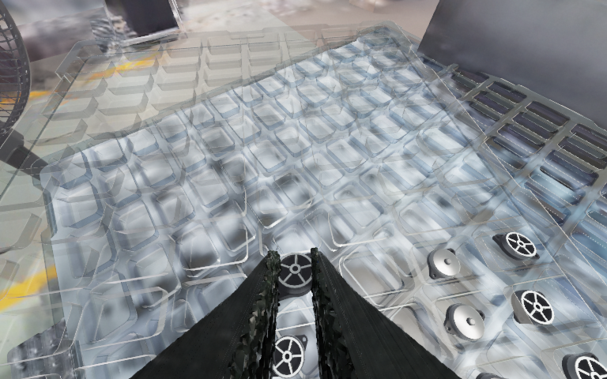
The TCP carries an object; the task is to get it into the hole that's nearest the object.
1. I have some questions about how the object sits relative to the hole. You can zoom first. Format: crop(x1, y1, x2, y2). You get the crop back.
crop(250, 230, 370, 350)
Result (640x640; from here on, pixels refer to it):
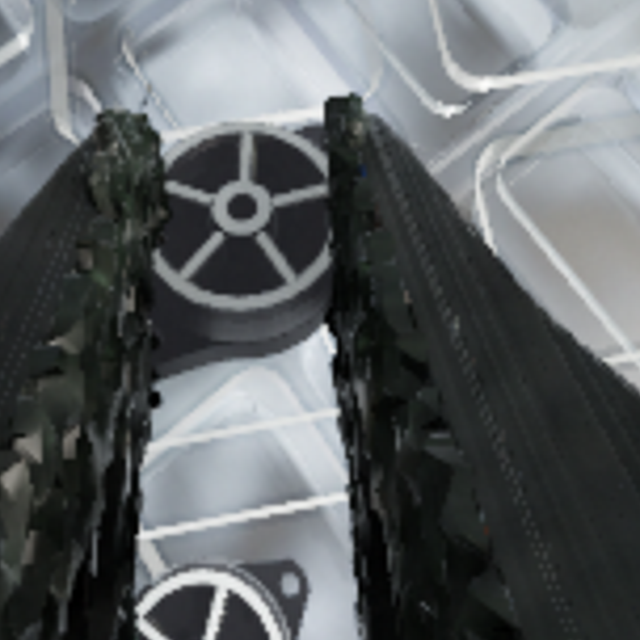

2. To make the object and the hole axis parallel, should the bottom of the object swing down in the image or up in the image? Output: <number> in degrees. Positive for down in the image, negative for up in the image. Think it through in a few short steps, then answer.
Bottom at (244, 250)
10 mm back along its center line: (240, 183)
If it were straight, that would be at (241, 230)
The difference has a component of 48.5 px up in the image
At about 12.94 px/mm, that's 48.5 / 12.94 = 3.7 mm
Its top leans asin(3.7 / 10) = 22° that way, so its bottom points down in the image
Answer: -22

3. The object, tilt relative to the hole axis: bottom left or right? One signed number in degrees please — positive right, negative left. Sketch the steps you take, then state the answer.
Bottom at (244, 250)
10 mm back along its center line: (240, 183)
If it were straight, that would be at (241, 230)
The difference has a component of 1.8 px left
At about 12.34 px/mm, that's 1.8 / 12.34 = 0.1 mm
Its top leans asin(0.1 / 10) = 1° that way, so its bottom points right
Answer: 1

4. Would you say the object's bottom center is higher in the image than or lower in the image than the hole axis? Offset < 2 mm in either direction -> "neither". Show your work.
Bottom at (244, 250), hole at (247, 298)
Gap along the axis ≈ 34.0 mm
Pushed straight in, it lands at (250, 298)
Its miss has a component of 0.1 px down in the image
Scale that way ≈ 9.63 px/mm
Offset = 0.1 / 9.63 = 0.0 mm
Answer: neither
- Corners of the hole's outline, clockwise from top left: (53, 207), (404, 148), (456, 395), (68, 468)
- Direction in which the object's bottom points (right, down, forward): [0.01, 0.79, 0.61]
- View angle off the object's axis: 31°
